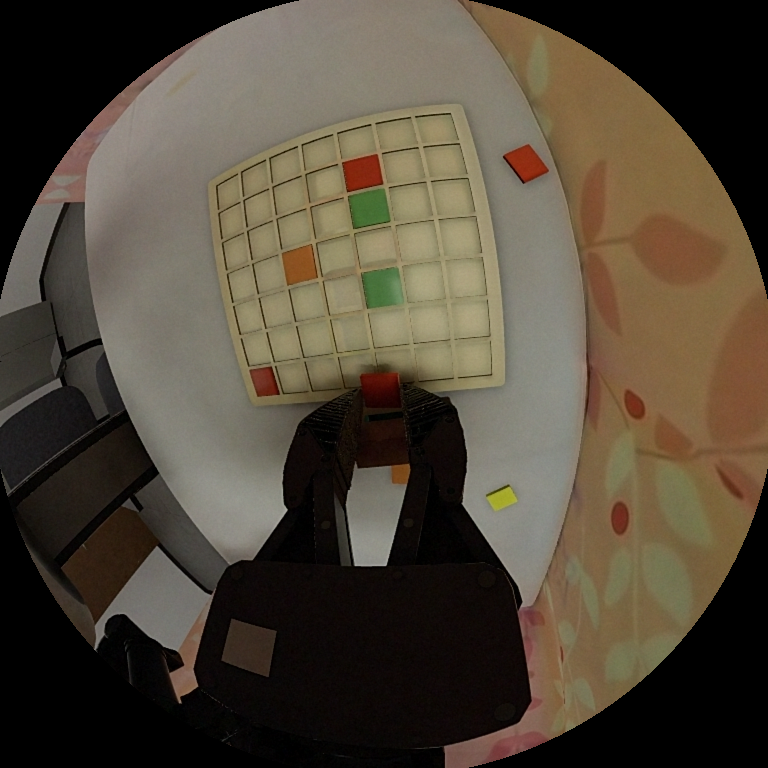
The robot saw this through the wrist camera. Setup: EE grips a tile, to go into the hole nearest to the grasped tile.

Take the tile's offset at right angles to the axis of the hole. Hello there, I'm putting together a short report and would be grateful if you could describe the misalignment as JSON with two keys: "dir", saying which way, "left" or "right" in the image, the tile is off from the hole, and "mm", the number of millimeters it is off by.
{"dir": "left", "mm": 3}

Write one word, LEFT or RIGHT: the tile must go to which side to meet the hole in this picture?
RIGHT

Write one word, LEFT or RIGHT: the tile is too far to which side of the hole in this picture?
LEFT

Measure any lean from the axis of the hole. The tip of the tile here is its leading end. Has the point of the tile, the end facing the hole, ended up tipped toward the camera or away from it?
Away from it

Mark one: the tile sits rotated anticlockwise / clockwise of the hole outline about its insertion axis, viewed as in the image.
clockwise

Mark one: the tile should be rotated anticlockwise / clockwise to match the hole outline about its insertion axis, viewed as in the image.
anticlockwise

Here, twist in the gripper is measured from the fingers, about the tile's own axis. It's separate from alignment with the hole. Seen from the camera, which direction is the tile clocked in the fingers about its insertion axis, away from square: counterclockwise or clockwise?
clockwise

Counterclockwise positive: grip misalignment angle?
-10°

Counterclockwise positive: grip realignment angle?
+10°
